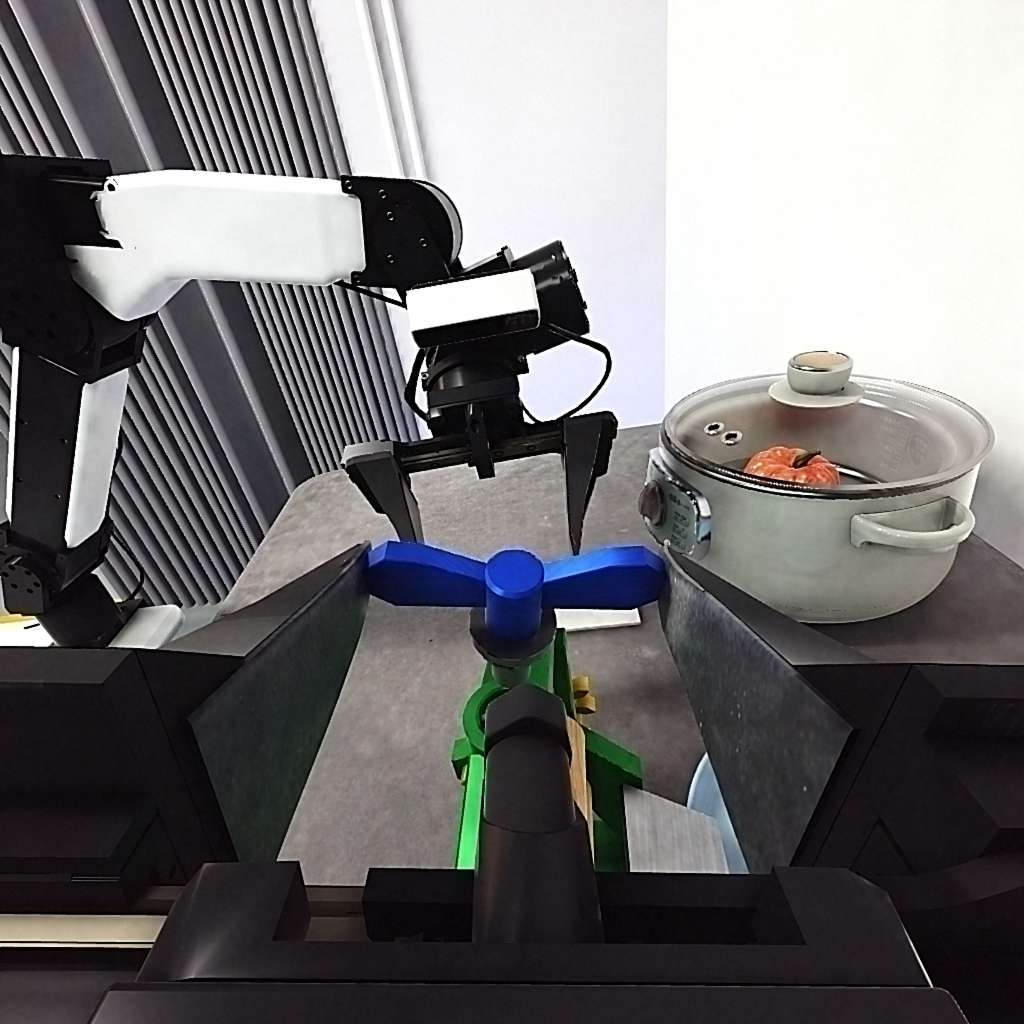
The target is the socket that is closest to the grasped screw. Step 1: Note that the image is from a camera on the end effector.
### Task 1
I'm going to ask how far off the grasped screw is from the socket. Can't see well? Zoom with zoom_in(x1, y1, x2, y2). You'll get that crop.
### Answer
zoom_in(430, 510, 670, 750)
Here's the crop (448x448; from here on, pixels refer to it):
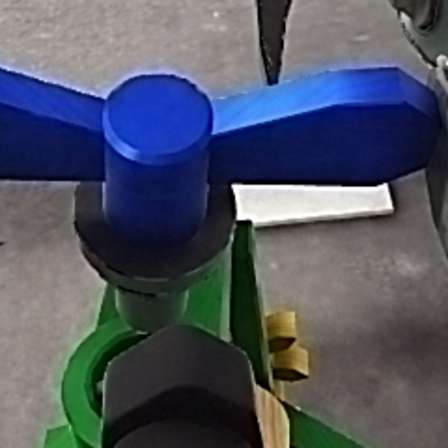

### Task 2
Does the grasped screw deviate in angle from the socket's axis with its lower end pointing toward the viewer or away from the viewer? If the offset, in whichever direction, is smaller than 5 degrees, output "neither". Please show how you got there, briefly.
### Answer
Lower end at (151,303)
50 mm back along its center line: (157,123)
If it were straight, that would be at (99,63)
The difference has a component of 59.2 px toward the viewer
At about 4.37 px/mm, that's 59.2 / 4.37 = 13.5 mm
Its rear end leans asin(13.5 / 50) = 16° that way, so its lower end points away from the viewer
=> Away

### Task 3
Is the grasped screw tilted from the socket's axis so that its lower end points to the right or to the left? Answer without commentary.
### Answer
Left

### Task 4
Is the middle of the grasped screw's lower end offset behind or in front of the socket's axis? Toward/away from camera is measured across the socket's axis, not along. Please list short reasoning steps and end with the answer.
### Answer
Lower end at (151,303), socket at (144,376)
Gap along the axis ≈ 15.2 mm
Pushed straight in, it lands at (163,361)
Its miss has a component of 9.3 px away from the viewer
Scale that way ≈ 4.76 px/mm
Offset = 9.3 / 4.76 = 2.0 mm
=> Behind

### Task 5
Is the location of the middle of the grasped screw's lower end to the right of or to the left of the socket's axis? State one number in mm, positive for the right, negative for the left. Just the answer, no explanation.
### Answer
3.8

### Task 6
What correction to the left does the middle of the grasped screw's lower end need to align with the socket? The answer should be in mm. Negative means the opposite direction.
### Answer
3.8

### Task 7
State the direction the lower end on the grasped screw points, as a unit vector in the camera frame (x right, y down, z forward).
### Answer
[-0.02, 0.69, 0.72]

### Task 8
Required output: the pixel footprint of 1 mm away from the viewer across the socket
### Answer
4.8

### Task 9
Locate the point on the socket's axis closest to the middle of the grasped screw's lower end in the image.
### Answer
(131,317)
